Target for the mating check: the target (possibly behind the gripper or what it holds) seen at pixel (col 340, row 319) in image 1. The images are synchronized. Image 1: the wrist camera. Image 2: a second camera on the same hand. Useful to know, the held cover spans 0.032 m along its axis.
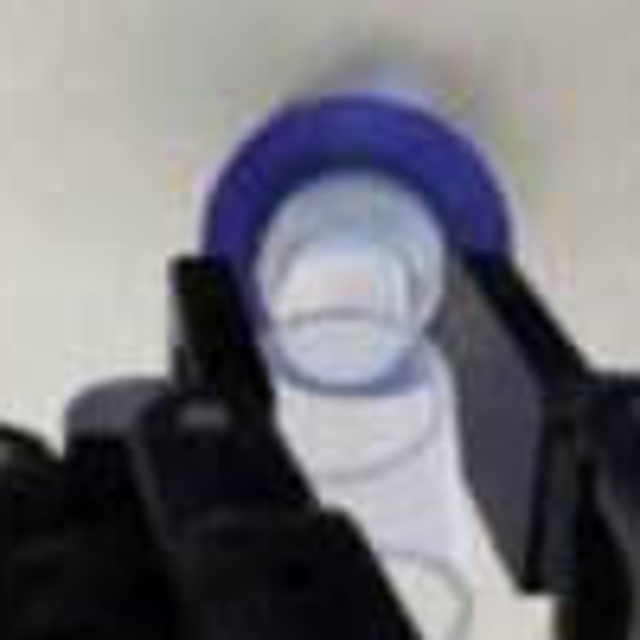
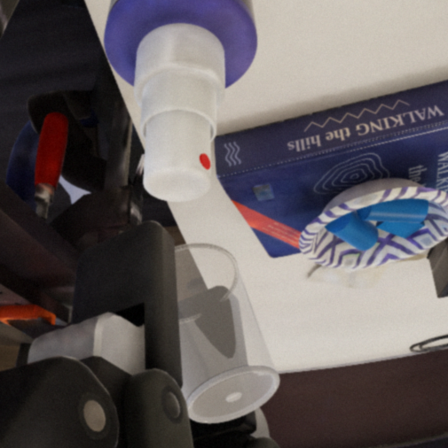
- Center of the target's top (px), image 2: [176, 186]
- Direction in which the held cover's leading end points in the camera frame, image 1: [0.02, -0.57, 0.82]
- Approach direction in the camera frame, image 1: [0.22, -0.14, 0.97]
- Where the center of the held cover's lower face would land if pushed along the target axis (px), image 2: [185, 183]
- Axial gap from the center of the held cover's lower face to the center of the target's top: 2.74 cm
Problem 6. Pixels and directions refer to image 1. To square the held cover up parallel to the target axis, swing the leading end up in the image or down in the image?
Down
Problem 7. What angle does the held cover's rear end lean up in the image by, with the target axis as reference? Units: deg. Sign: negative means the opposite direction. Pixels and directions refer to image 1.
-27
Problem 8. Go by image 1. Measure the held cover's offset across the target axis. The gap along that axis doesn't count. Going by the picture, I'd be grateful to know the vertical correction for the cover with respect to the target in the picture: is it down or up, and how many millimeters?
Up, 2.7 mm
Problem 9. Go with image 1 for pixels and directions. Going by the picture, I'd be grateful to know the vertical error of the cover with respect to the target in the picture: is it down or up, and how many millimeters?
Down, 2.7 mm
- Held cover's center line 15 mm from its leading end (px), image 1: [352, 493]
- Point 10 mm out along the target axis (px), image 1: [337, 337]
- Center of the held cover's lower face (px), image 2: [184, 285]
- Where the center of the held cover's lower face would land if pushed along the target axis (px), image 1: [343, 340]
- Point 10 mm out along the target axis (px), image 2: [176, 221]
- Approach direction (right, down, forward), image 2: [-0.02, -0.80, 0.60]
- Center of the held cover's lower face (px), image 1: [334, 396]
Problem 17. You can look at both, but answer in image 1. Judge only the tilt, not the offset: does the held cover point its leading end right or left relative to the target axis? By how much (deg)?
Left, 10°
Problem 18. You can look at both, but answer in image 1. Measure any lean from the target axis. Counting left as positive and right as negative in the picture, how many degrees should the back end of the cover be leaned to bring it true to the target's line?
10°
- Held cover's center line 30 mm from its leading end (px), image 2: [231, 392]
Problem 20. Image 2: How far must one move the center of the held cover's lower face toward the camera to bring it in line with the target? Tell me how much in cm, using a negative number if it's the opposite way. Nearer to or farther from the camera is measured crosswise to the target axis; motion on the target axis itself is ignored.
-0.18
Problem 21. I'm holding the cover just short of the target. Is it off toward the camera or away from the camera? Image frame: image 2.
It's off toward the camera.
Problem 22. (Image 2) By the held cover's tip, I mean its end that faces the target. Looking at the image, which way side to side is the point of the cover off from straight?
Left
